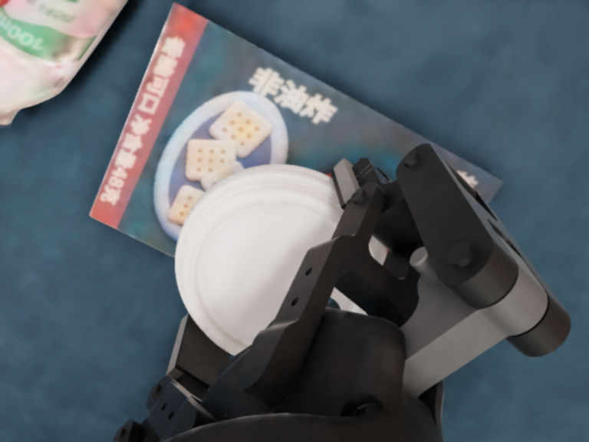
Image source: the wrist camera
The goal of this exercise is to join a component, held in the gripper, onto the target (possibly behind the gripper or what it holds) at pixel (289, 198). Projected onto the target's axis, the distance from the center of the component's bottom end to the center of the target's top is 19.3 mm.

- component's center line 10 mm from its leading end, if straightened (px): x=278, y=278
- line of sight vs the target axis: 13.6°
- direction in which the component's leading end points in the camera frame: [0.09, -0.31, 0.95]
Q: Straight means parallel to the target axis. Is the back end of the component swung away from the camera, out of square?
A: Yes
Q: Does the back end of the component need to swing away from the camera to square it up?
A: No
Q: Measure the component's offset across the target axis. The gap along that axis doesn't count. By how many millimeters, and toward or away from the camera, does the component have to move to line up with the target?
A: 24 mm toward the camera.
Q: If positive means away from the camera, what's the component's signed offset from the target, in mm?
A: +24 mm
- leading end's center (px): x=280, y=268
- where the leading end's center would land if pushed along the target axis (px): x=283, y=251
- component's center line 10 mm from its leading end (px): x=277, y=279
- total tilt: 3.2°
